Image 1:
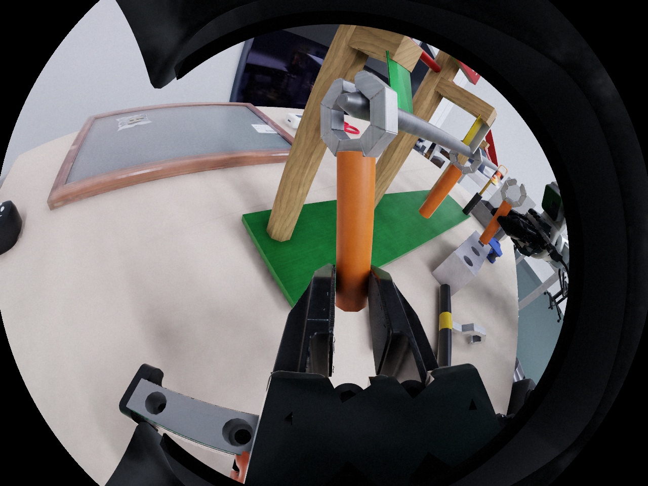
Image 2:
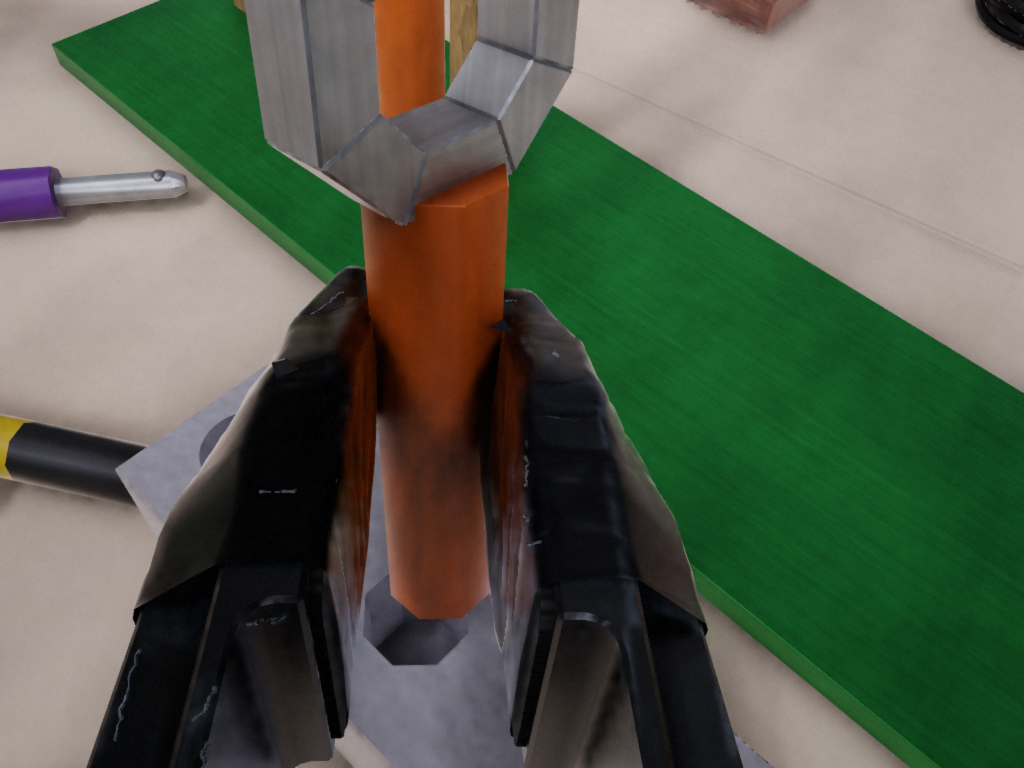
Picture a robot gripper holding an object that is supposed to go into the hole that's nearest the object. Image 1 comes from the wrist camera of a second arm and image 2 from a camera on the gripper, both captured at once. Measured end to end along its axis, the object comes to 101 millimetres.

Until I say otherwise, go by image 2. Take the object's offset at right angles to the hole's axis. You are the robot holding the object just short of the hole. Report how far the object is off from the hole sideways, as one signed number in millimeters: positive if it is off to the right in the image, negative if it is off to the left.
+4.3 mm
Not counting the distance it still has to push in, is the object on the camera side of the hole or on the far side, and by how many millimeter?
On the camera side, 1.9 mm.
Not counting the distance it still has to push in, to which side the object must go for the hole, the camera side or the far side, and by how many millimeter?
To the far side, 1.9 mm.
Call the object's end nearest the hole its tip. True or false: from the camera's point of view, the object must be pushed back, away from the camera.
True
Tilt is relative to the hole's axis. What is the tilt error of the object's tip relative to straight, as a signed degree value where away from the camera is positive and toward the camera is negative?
-13°
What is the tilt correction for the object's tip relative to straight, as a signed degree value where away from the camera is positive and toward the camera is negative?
+13°
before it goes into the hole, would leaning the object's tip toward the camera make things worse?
yes
